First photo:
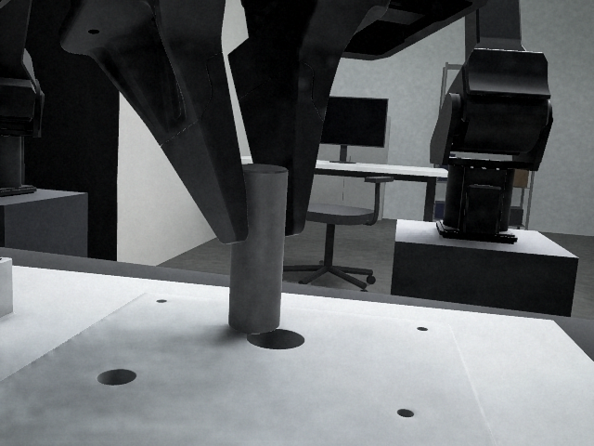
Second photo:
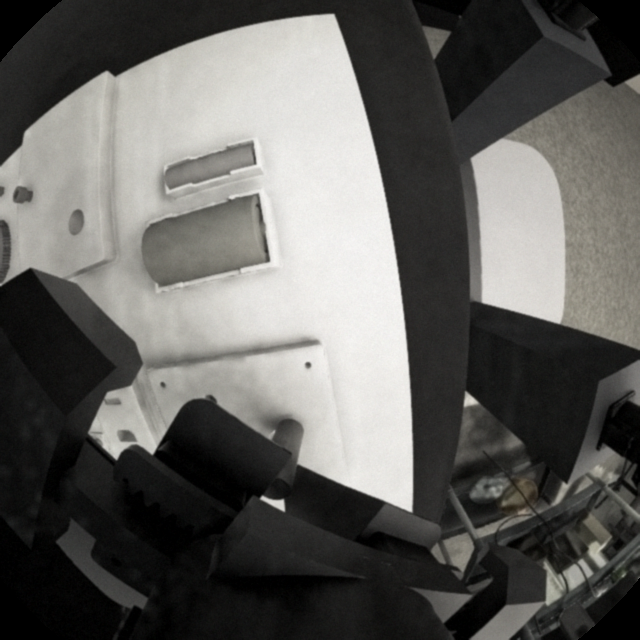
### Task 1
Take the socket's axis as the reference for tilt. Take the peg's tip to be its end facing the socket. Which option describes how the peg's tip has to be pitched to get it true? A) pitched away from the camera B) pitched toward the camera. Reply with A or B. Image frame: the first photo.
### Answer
B
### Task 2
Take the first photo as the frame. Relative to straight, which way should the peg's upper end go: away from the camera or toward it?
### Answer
Its upper end should go away from the camera.
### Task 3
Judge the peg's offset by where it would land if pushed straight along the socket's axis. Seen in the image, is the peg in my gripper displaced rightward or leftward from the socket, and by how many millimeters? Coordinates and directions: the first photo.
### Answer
Leftward, 6.8 mm
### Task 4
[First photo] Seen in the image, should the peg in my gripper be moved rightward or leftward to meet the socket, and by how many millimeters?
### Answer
Rightward, 6.8 mm
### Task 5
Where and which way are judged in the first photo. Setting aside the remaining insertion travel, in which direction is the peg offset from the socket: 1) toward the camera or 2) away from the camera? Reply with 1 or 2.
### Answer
2
